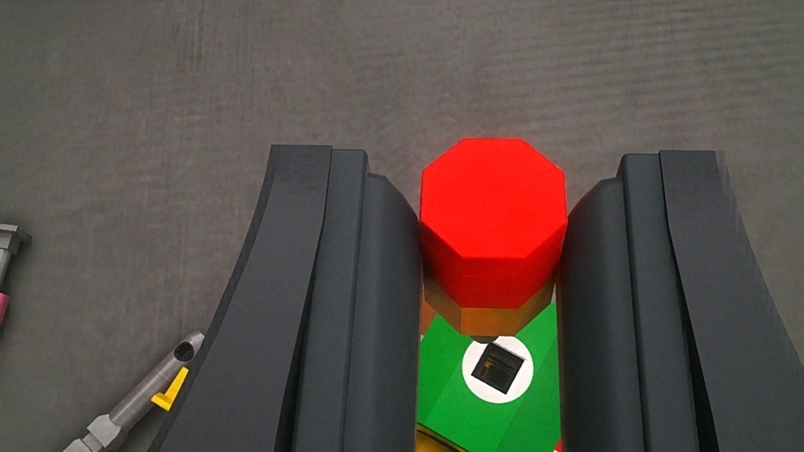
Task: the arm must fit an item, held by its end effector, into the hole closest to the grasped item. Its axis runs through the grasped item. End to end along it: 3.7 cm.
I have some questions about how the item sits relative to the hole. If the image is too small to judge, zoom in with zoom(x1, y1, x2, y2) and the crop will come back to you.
zoom(330, 202, 580, 452)
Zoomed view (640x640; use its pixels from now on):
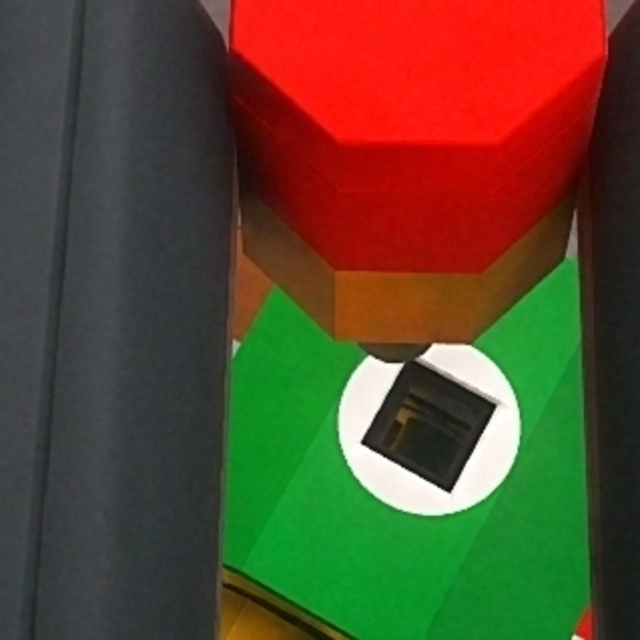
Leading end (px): (393, 336)
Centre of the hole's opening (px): (429, 423)
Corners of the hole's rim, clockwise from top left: (411, 361), (492, 406), (448, 487), (366, 440)
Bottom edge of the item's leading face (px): (395, 374)
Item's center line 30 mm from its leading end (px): (411, 66)
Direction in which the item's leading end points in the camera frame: [0.05, 0.52, 0.85]
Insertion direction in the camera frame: [0.06, 0.35, 0.93]
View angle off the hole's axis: 12 degrees
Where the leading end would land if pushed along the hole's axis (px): (380, 447)
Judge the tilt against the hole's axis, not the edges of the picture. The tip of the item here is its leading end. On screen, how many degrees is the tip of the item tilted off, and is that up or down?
11°, down
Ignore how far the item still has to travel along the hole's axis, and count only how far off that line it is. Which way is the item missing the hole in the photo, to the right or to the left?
It's missing it to the left.
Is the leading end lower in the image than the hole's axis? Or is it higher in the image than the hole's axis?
Lower
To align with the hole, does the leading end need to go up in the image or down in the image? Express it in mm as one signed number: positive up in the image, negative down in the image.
2
